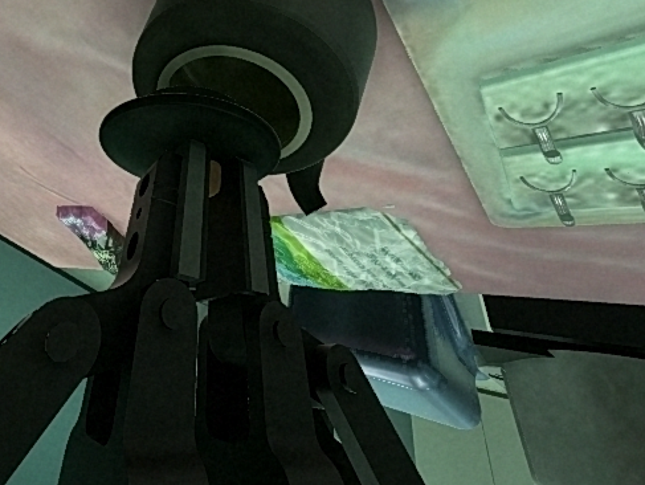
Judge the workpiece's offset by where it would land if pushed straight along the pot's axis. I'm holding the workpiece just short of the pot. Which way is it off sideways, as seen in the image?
Left.
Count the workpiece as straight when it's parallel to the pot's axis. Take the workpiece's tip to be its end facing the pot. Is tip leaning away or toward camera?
toward
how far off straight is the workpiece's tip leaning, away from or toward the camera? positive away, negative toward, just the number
-6°
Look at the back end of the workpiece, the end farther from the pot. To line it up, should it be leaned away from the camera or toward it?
Toward it
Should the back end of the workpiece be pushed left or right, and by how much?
Left, 15°
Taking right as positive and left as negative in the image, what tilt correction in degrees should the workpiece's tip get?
15°
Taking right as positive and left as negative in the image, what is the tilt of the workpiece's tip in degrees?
-15°
